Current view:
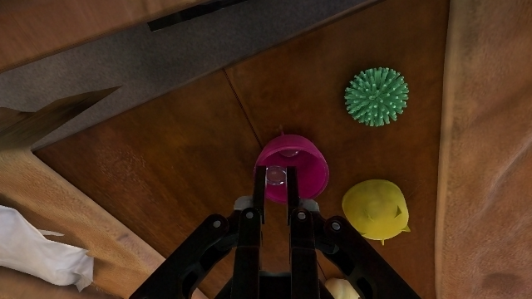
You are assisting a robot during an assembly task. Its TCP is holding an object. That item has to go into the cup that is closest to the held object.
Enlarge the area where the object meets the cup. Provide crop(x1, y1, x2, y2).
crop(190, 60, 390, 260)
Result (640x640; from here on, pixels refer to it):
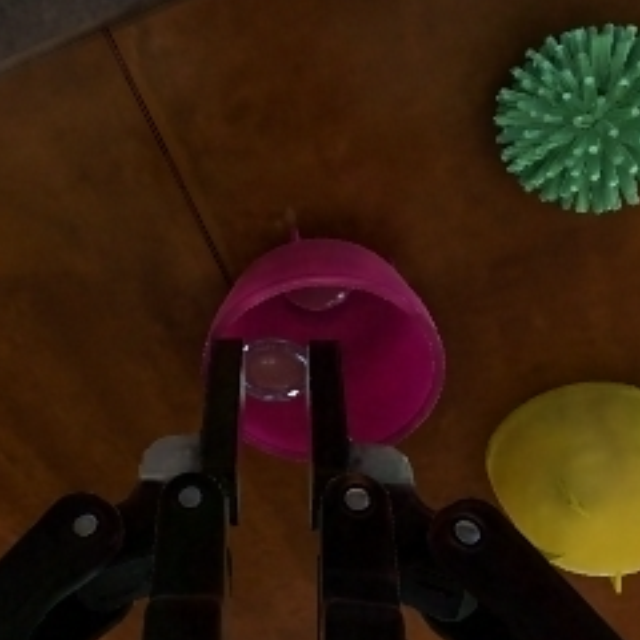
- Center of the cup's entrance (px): (322, 379)
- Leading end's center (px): (273, 361)
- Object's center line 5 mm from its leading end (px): (273, 376)
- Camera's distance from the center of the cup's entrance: 18.1 cm
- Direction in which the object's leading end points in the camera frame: [0.03, -0.62, 0.78]
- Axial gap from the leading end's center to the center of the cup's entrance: 2.1 mm
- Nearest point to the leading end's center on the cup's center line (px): (322, 384)
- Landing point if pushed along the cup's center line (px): (273, 355)
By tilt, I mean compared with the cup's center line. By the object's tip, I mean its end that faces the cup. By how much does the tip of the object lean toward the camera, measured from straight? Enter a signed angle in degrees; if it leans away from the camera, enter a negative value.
5°
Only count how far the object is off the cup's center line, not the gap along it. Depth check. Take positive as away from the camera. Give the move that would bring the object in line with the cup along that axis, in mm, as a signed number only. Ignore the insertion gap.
+7.6
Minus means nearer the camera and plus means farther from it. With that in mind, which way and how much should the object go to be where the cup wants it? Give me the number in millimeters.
+7.6 mm
